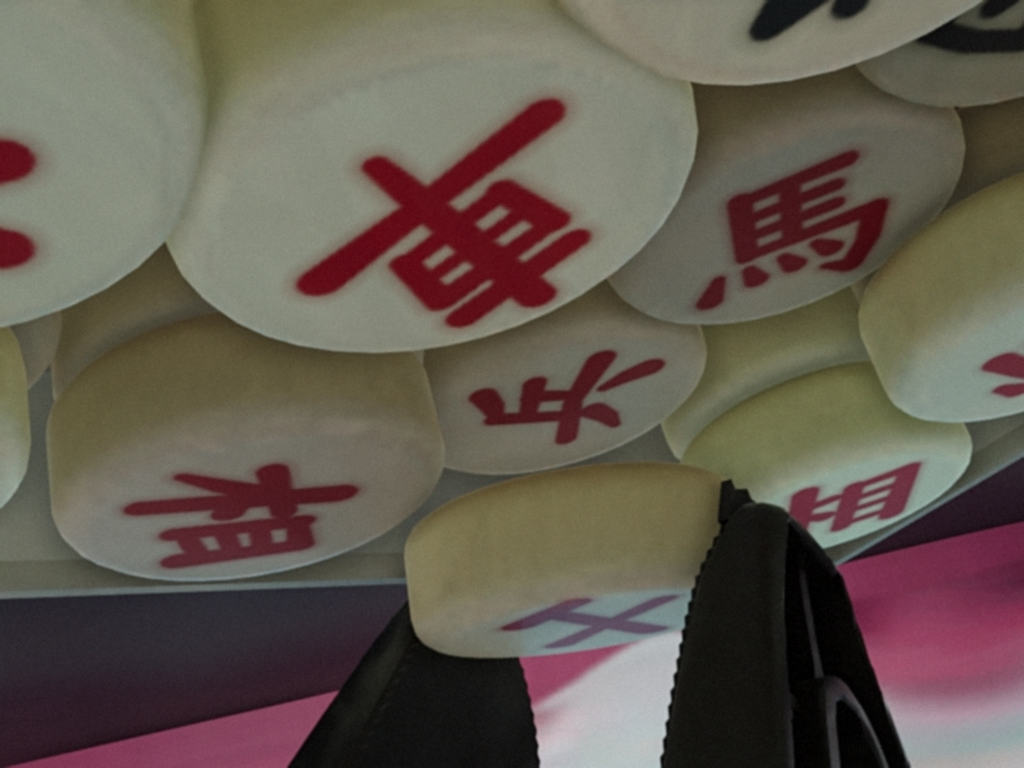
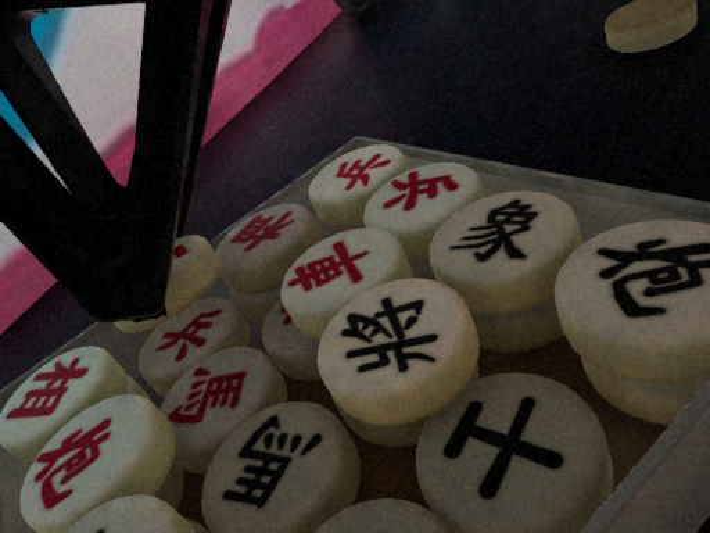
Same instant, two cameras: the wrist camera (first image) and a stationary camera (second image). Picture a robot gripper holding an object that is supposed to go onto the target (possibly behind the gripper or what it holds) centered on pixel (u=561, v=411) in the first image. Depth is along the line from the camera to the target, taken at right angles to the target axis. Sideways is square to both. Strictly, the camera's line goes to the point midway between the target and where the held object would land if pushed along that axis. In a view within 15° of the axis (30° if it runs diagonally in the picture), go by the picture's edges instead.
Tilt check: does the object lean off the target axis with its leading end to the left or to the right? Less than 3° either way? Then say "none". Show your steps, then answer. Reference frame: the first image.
Leading end at [570, 510]
10 mm back along its center line: [590, 637]
If it were straight, that would be at [605, 631]
The difference has a component of 15.3 px to the left
At about 13.28 px/mm, that's 15.3 / 13.28 = 1.2 mm
Its tail end leans asin(1.2 / 10) = 7° that way, so its leading end points to the right
=> right
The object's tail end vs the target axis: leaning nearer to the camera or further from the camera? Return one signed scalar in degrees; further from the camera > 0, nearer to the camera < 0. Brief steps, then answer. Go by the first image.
If it were straight, the object would be seen about 70° from end-on
It's seen about 75° from end-on
Its tail end leans 75 - 70 = 5° further from the camera, so its leading end points nearer to the camera
=> 5
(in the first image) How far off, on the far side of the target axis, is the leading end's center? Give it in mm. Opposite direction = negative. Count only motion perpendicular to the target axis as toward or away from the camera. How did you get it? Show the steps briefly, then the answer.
The first image: leading end at [570, 510], target at [561, 411]
The second image: leading end at [173, 297], target at [184, 333]
Let g be the gap along the axis, d the offset away from the first image's camera, and s the offset to the right in the first image
s ≈ -1.5 mm
In the first image it looks 7.7 mm out along the axis: 0.91 g + 0.42 d = 7.7
In the second image it looks 3.0 mm across the axis (right is positive): -0.64 d - 0.77 s = 3.0
Solving: g = 9.8 mm, d = -2.9 mm
=> -2.9
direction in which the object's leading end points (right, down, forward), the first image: [-0.14, -0.92, 0.36]
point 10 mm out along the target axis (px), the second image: [160, 303]
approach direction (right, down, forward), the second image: [0.39, 0.75, 0.54]
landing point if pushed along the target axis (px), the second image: [196, 326]
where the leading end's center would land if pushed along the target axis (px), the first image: [539, 402]
